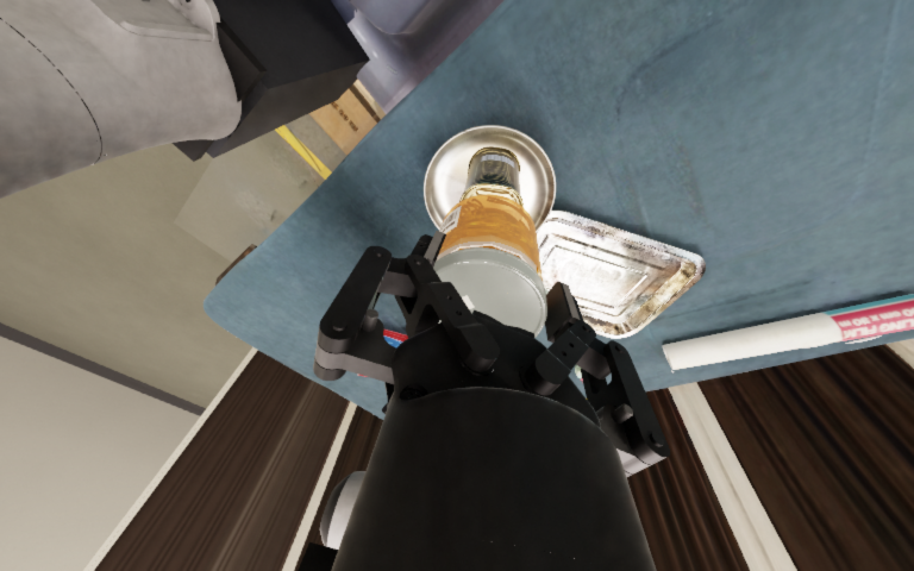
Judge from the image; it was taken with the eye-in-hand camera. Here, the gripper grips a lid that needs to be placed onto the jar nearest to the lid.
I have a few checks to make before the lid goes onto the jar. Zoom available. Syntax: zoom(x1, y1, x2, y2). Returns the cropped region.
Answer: zoom(360, 230, 590, 460)
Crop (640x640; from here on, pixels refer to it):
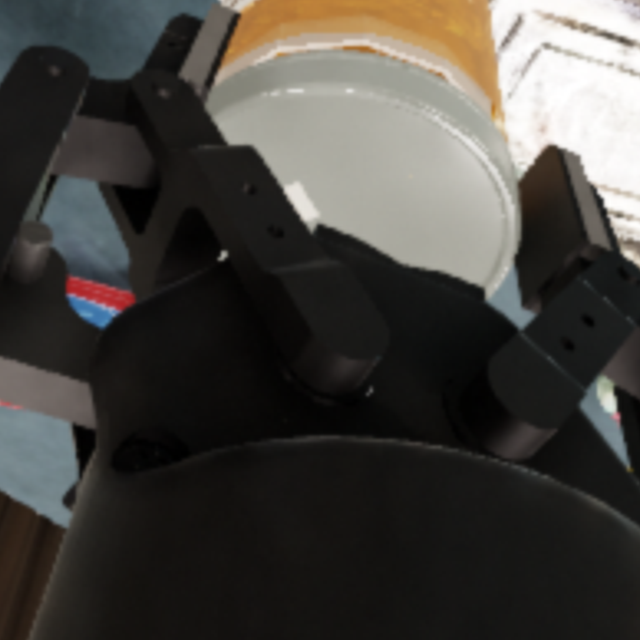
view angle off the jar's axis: 43 degrees
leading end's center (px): [338, 198]
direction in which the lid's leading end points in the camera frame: [0.14, -0.62, 0.77]
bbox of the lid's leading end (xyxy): [169, 48, 516, 312]
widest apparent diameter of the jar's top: 301 px
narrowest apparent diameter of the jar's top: 220 px
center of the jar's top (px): [342, 165]
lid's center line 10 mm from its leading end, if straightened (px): [335, 228]

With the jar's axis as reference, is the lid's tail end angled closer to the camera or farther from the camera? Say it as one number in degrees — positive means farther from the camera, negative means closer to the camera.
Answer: -4

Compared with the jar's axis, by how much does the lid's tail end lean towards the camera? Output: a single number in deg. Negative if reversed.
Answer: 4
